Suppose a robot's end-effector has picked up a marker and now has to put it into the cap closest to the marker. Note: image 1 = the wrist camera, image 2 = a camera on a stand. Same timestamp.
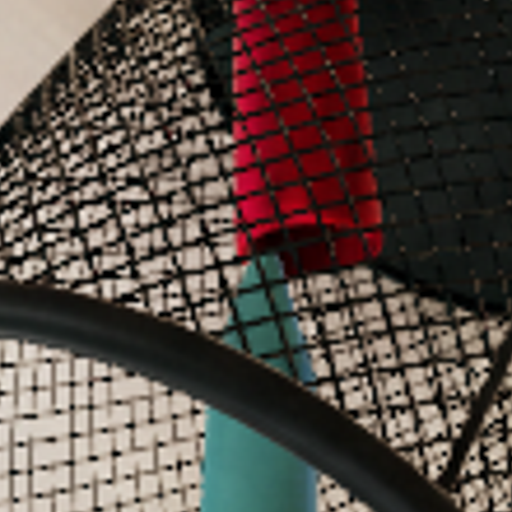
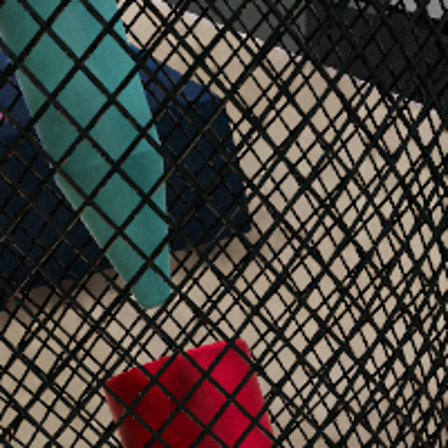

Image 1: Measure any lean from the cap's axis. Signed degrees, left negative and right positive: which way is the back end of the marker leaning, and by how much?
-3.2°
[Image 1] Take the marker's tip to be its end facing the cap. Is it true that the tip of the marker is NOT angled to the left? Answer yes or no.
yes
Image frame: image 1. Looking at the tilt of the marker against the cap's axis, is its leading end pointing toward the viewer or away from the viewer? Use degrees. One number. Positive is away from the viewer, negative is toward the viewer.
+8.5
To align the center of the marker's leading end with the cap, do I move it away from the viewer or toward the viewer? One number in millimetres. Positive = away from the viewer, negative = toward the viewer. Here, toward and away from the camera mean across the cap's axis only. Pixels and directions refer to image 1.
+10
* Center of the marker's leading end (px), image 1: (264, 256)
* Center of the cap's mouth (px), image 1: (309, 249)
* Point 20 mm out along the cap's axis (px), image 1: (319, 416)
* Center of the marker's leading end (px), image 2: (158, 306)
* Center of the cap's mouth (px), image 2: (174, 361)
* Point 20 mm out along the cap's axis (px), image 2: (118, 191)
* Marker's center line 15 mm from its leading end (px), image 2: (109, 166)
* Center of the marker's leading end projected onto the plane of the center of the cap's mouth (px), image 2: (172, 350)
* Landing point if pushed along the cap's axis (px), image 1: (262, 215)
